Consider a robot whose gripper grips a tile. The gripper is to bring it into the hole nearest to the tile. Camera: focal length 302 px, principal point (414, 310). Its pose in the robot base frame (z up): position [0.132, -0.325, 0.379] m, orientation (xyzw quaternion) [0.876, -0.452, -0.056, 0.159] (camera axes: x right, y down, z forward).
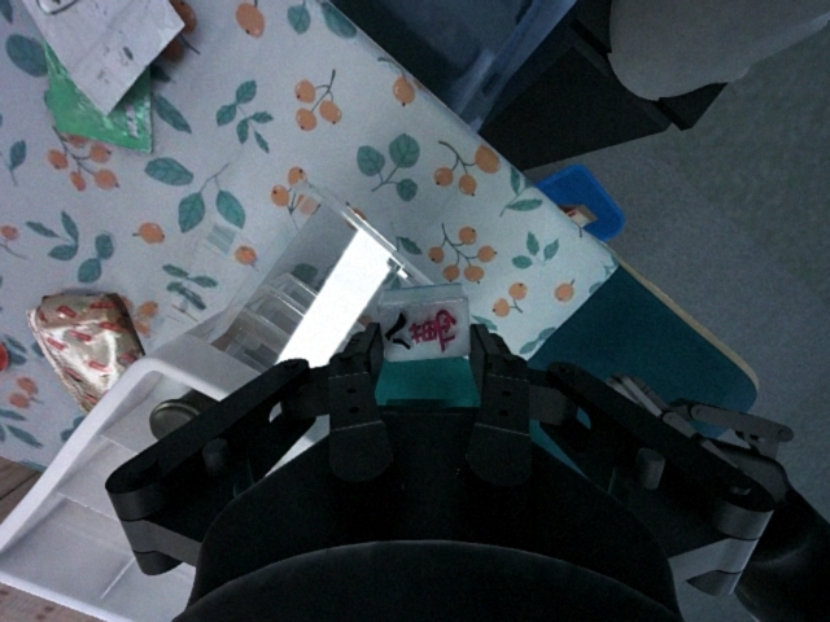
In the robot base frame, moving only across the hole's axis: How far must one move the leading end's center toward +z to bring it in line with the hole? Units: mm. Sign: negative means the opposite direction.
21.3

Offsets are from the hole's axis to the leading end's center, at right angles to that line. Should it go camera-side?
Yes.

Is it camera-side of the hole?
No.

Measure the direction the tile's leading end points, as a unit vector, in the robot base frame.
[-0.74, -0.67, -0.07]

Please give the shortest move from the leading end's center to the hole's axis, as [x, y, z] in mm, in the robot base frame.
[1.1, -1.7, 21.3]

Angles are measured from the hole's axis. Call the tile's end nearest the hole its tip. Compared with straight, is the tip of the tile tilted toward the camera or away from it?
The tip is tilted 5° away from the camera.

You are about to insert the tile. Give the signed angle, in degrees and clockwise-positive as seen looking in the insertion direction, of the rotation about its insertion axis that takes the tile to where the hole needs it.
-4°

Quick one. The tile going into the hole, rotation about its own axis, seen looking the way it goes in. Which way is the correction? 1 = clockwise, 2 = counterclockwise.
2

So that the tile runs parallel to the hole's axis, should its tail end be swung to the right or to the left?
Right

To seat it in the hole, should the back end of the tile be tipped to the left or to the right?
right

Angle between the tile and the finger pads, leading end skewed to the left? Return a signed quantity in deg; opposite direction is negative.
-6
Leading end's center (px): (428, 349)
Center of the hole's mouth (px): (433, 414)
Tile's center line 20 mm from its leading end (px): (424, 316)
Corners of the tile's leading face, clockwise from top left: (391, 342), (465, 336), (470, 357), (386, 363)
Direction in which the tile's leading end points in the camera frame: [0.11, 0.91, 0.40]
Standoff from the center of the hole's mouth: 25.7 mm
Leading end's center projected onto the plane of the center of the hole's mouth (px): (426, 390)
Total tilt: 9°
